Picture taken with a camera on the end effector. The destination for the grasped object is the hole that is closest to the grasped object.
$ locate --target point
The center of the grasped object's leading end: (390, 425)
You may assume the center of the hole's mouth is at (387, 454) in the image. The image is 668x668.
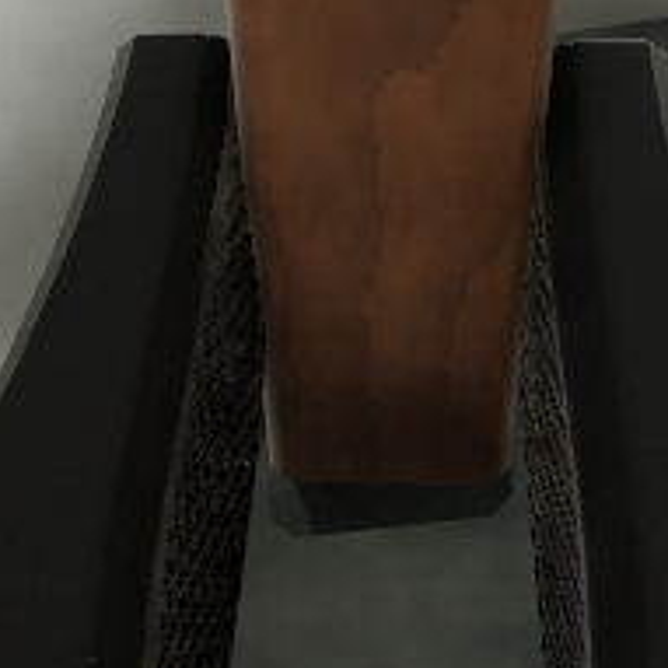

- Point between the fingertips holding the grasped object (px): (391, 154)
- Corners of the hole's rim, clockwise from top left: (264, 397), (502, 368), (515, 513), (270, 540)

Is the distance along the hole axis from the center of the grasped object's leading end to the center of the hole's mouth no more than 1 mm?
No
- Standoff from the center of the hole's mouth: 10.5 mm
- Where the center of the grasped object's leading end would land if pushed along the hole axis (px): (411, 489)
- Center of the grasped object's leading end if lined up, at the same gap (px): (364, 388)

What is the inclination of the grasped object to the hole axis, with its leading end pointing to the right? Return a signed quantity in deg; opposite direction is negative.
-8

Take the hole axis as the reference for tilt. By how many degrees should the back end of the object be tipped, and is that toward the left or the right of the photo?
8°, toward the left.

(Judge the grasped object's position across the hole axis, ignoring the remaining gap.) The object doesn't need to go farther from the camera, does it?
Yes, it does.

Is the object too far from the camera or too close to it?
Too close to the camera, by 3.3 mm.

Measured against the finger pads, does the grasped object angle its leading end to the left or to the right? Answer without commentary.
Left

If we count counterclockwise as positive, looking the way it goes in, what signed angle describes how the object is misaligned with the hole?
-5°

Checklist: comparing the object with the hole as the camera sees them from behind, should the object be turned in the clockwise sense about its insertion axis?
No

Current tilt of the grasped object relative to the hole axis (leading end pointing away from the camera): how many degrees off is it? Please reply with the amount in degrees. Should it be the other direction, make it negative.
4

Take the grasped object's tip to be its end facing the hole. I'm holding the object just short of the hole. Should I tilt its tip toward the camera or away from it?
Toward the camera.
